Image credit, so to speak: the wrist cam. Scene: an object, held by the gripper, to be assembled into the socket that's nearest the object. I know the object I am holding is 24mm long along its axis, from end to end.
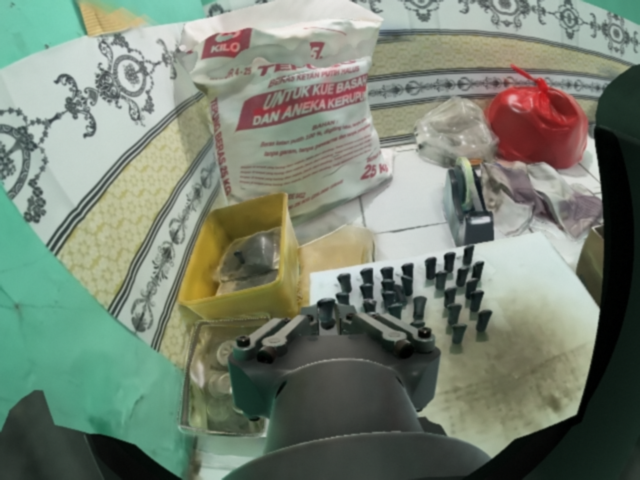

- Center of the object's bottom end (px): (325, 317)
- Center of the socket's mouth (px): (328, 323)
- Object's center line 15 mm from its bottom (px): (325, 307)
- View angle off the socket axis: 33°
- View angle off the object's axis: 32°
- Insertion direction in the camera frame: [0.21, 0.72, 0.66]
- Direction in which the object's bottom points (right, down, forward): [0.00, 0.74, 0.68]
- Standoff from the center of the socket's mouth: 0.0206 m
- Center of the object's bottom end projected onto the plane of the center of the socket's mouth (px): (330, 329)
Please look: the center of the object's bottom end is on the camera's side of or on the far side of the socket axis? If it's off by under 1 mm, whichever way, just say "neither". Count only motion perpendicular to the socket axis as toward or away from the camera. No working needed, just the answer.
Camera's side
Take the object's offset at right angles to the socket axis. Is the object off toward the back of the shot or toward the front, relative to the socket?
Toward the front
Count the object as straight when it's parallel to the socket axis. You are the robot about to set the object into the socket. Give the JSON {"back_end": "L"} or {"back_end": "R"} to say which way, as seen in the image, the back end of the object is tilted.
{"back_end": "R"}
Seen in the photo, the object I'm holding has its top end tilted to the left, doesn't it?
No
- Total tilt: 12°
